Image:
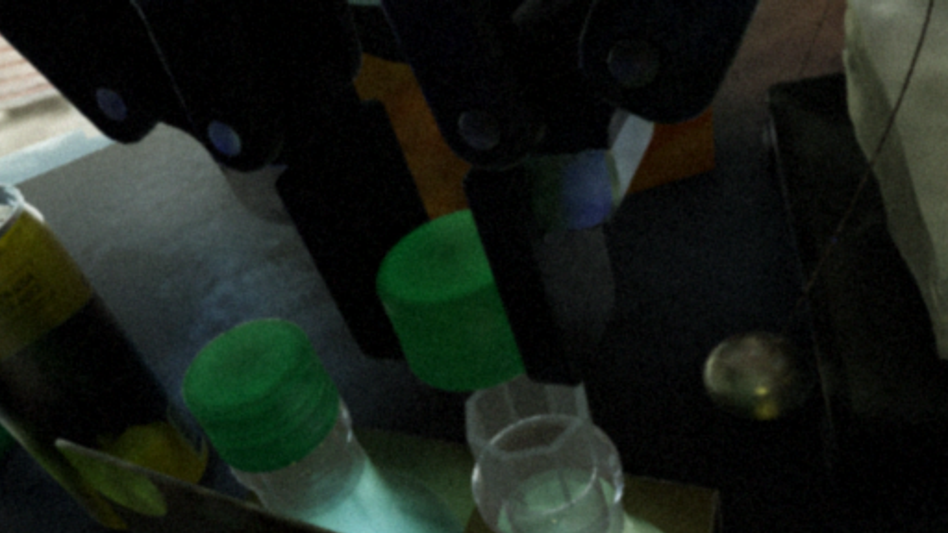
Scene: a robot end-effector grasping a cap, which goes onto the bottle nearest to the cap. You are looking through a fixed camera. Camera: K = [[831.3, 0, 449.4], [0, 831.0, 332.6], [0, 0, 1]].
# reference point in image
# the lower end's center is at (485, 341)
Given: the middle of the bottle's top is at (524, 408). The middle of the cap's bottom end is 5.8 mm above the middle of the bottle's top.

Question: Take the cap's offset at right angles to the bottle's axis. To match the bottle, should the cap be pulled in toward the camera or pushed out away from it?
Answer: Pulled in

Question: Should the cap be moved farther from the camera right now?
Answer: No

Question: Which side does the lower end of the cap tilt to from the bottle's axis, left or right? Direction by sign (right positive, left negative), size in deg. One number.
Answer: 2.0

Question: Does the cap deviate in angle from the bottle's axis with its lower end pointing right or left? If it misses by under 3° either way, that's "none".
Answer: none

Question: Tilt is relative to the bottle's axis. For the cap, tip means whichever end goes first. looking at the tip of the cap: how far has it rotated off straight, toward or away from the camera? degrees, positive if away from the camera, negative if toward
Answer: -3.2°

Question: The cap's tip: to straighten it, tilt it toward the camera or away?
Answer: Away, by 3.2°.

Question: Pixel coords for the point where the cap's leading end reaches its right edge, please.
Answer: (559, 314)

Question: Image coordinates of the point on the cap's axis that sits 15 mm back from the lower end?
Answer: (457, 268)

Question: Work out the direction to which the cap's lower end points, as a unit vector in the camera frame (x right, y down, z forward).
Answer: [0.31, 0.73, 0.61]

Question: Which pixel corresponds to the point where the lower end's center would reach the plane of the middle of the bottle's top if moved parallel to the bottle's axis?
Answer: (494, 365)
